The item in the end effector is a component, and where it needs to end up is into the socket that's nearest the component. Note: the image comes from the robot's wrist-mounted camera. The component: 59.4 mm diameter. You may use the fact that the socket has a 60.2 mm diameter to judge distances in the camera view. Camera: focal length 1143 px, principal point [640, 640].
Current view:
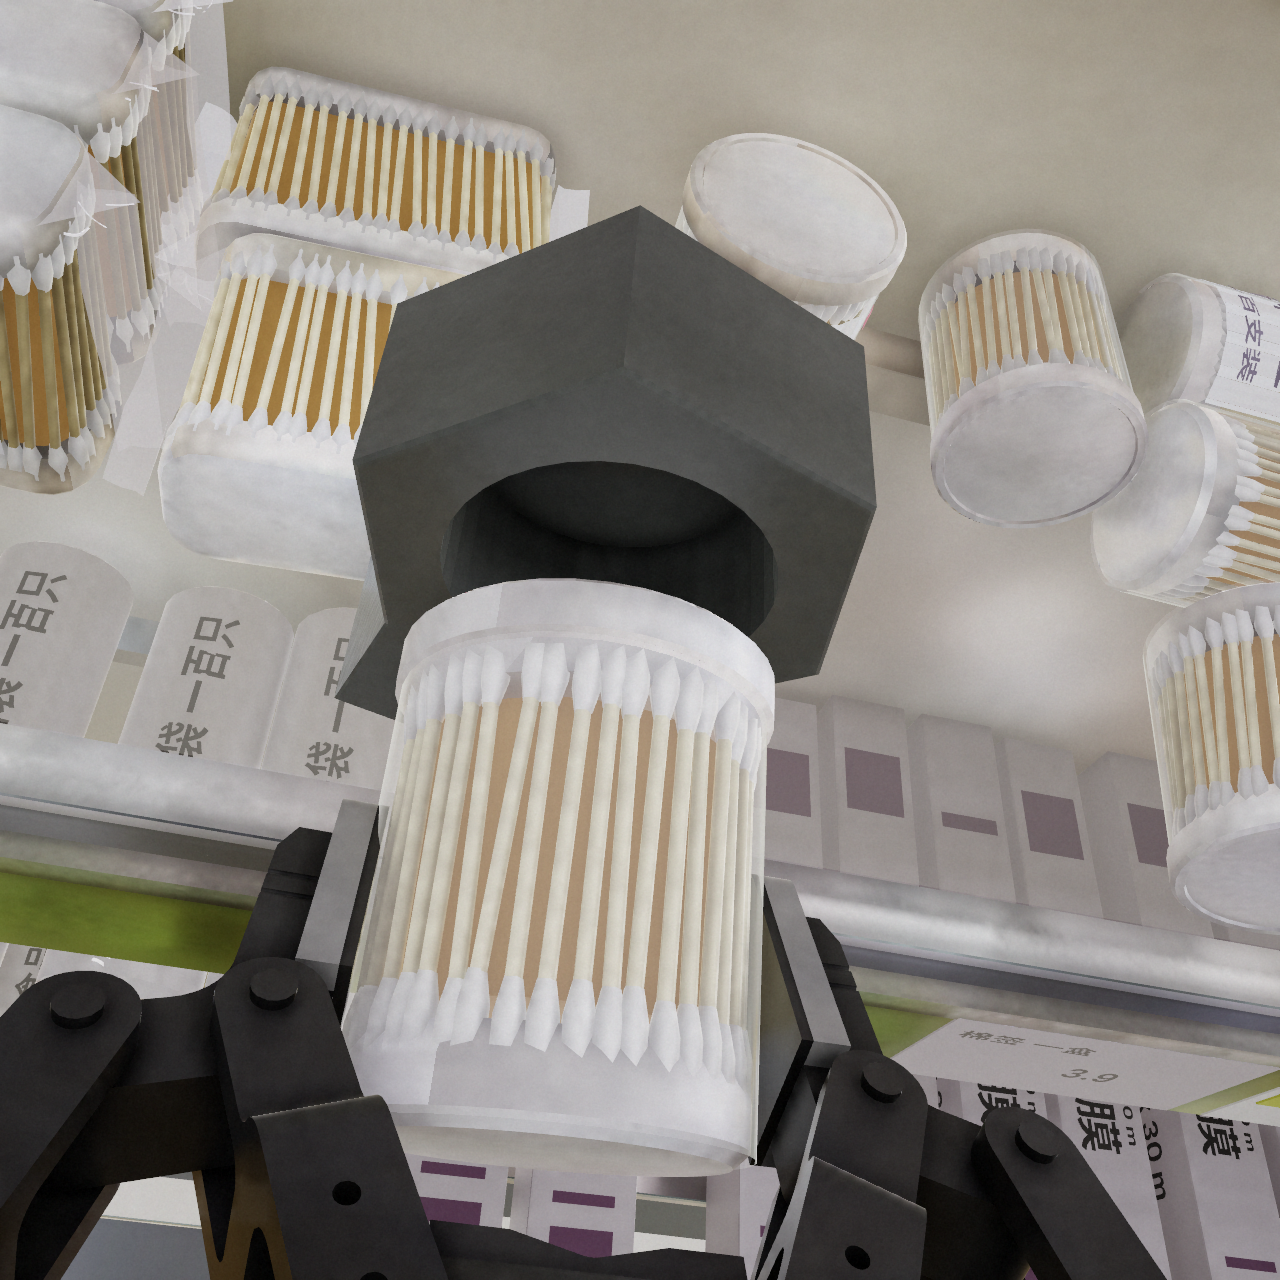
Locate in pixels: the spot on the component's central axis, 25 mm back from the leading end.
[573, 820]

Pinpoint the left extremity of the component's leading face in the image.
[404, 654]

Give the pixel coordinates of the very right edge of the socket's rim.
[775, 597]

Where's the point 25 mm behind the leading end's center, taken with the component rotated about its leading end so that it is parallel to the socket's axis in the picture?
[575, 813]

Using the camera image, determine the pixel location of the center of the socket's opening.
[608, 580]

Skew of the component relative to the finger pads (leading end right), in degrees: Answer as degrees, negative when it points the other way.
-1

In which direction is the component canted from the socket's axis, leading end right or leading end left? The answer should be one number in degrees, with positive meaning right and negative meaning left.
0

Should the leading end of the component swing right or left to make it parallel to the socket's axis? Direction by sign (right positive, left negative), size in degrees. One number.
0

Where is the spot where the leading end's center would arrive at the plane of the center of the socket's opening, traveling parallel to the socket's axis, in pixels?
[601, 556]

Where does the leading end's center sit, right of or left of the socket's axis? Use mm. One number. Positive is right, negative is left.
-2

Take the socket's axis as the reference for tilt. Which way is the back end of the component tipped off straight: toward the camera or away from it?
The back end is tipped away from the camera.

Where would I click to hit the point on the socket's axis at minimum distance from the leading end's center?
[597, 697]

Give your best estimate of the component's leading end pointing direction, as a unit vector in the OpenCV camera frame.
[0.08, -0.87, 0.49]

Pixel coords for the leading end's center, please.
[589, 674]

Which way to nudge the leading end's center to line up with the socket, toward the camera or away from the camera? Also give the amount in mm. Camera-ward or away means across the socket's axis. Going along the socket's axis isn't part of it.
7 mm away

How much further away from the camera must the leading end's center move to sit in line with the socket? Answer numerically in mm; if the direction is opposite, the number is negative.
7
